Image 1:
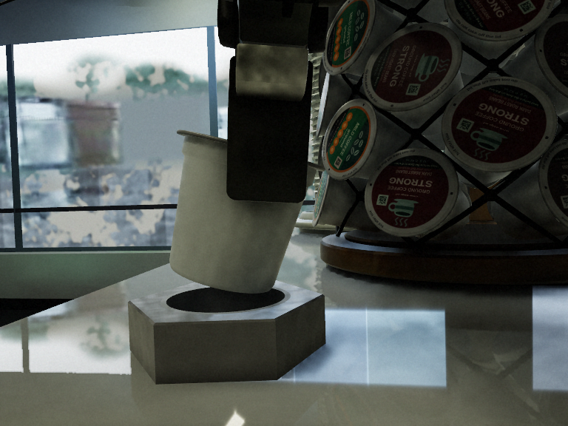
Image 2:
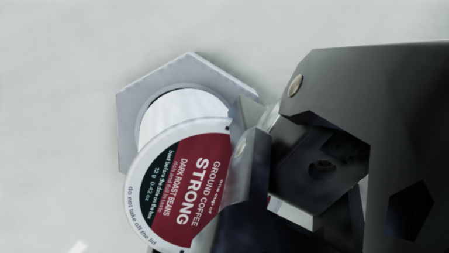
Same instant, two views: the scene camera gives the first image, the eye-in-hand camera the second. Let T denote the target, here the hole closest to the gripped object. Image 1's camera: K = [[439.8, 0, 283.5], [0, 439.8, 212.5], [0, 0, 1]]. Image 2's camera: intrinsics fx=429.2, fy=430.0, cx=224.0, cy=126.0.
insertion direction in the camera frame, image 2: [-0.02, -0.25, 0.97]
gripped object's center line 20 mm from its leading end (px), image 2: (194, 155)
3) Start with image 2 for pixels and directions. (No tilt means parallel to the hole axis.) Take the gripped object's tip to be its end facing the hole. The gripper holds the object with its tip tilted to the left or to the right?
The tip is tilted to the left.
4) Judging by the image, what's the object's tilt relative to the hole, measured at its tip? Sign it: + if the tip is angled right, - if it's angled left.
-14°
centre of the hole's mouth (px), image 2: (187, 135)
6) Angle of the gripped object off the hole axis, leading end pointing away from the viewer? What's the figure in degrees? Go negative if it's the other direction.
-7
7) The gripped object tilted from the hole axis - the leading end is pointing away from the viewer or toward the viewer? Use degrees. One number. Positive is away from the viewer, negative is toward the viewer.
-7
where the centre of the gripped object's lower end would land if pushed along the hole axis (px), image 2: (187, 126)
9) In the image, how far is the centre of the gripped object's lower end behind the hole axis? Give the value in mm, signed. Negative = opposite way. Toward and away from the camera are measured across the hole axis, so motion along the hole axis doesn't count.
-3.6
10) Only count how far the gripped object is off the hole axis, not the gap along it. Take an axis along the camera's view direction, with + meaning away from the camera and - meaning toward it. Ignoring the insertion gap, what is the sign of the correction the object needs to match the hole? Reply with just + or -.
+
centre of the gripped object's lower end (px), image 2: (186, 130)
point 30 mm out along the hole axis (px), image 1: (223, 208)
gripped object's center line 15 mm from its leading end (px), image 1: (231, 234)
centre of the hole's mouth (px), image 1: (226, 297)
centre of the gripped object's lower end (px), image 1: (221, 276)
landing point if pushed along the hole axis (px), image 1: (222, 295)
